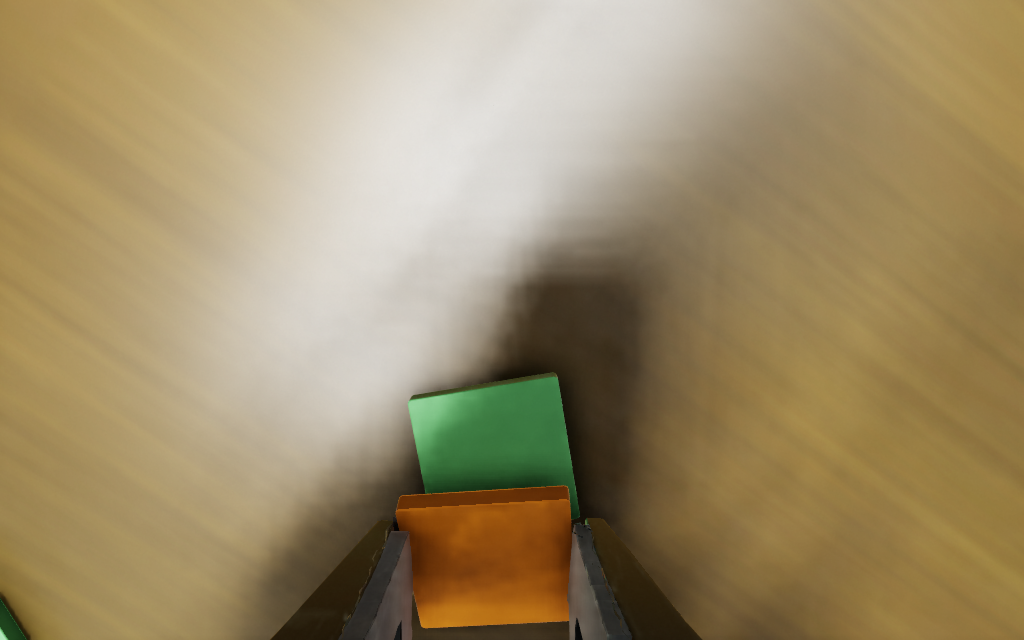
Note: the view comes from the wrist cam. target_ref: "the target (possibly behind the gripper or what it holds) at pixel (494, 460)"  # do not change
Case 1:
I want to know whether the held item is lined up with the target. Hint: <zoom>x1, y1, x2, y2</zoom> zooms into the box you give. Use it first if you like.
<zoom>270, 220, 690, 640</zoom>
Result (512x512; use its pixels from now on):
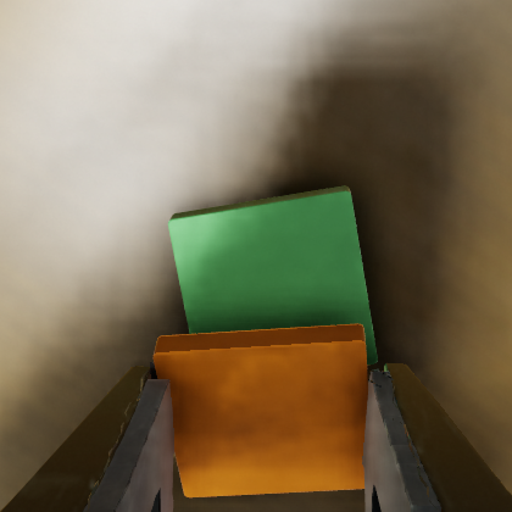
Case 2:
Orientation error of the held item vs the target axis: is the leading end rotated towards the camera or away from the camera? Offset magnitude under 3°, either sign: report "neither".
Towards
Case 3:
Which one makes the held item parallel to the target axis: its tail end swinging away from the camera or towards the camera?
Towards
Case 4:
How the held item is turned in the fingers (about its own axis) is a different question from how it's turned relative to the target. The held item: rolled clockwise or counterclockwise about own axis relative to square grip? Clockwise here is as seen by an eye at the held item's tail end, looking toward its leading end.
Counterclockwise
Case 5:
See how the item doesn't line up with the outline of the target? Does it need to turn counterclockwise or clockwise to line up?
counterclockwise
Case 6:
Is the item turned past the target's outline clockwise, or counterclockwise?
clockwise
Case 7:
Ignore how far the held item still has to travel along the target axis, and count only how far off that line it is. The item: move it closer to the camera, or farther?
Closer
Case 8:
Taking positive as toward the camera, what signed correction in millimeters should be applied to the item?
+11 mm
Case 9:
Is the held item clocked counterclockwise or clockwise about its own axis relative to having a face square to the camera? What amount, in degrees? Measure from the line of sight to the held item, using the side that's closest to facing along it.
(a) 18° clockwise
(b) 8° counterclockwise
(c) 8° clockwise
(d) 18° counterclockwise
b
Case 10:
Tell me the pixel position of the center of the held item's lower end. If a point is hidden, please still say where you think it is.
(270, 404)
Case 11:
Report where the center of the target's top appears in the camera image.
(274, 293)
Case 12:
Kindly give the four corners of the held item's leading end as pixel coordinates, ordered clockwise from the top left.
(156, 335), (363, 322), (373, 467), (187, 477)
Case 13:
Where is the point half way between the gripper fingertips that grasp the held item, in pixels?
(269, 405)
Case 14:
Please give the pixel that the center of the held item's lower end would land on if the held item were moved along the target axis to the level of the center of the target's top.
(272, 370)
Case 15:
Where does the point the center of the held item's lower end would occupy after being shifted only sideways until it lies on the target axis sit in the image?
(271, 320)
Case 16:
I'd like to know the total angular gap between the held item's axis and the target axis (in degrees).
18
